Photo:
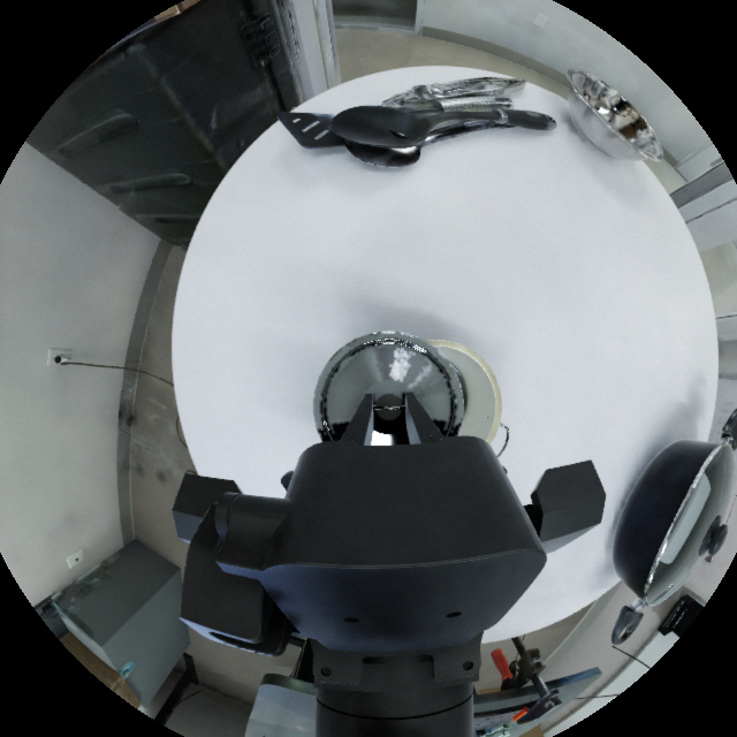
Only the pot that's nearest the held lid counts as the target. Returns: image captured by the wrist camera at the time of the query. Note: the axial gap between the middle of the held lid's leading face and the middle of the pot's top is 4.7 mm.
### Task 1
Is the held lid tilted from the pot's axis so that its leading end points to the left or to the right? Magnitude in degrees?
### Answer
Right, 2°
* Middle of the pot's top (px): (437, 411)
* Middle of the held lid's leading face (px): (388, 406)
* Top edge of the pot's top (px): (437, 338)
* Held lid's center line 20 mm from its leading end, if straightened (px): (390, 411)
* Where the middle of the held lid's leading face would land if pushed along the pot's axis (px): (388, 405)
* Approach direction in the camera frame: [0.02, 0.00, 1.00]
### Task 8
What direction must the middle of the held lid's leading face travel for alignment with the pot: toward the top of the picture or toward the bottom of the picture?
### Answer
Down
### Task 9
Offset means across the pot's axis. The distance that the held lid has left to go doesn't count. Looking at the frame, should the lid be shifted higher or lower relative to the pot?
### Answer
Lower
